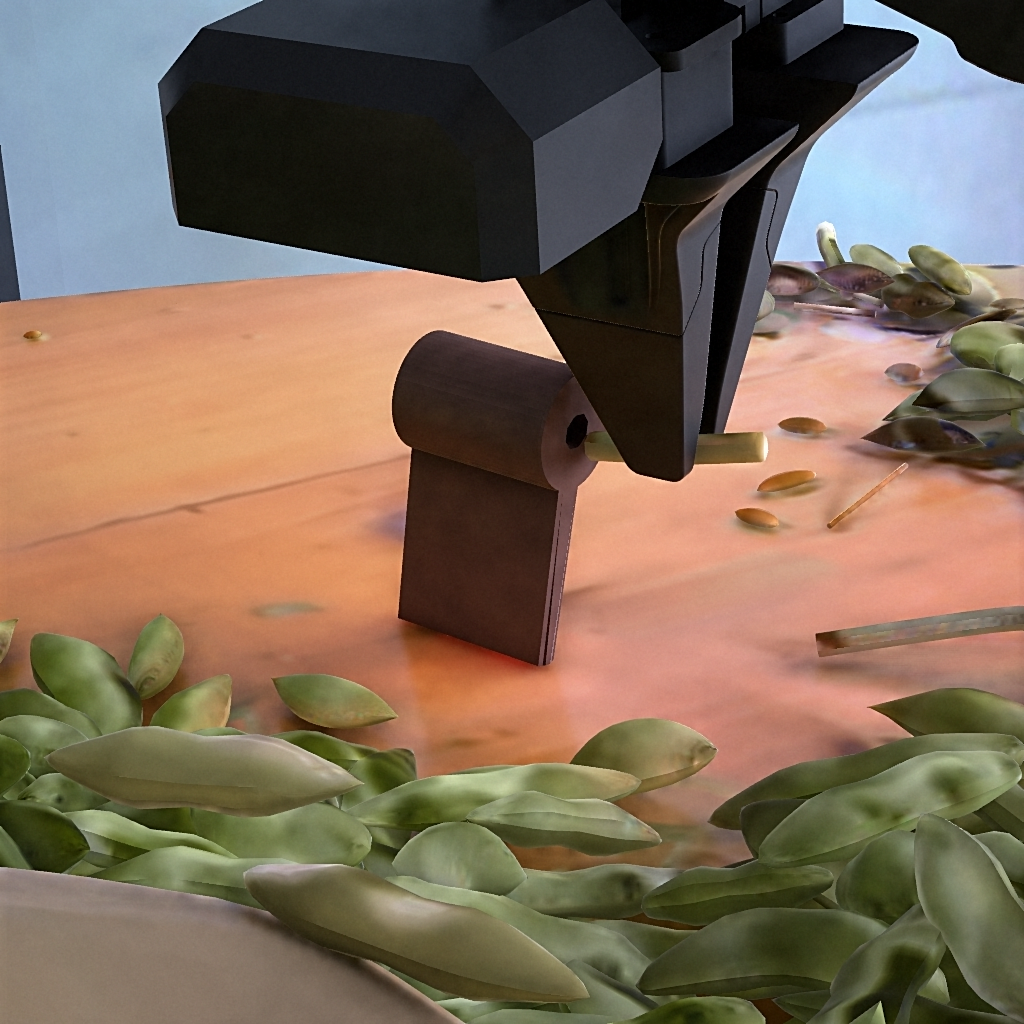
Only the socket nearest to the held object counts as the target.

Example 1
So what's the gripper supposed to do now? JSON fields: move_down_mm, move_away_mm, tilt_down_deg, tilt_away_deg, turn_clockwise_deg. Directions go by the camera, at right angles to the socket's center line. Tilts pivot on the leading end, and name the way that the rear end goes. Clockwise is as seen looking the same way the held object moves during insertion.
{"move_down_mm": -1.7, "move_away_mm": -3.6, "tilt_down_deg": 13, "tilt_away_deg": 4, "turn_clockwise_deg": 0}
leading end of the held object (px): (592, 446)
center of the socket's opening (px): (576, 431)
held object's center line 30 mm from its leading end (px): (738, 447)
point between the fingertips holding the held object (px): (669, 462)
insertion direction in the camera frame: [-0.81, -0.25, 0.53]
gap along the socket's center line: 1.7 mm
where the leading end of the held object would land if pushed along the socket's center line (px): (584, 443)
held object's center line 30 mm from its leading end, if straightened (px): (736, 487)
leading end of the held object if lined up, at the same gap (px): (584, 433)
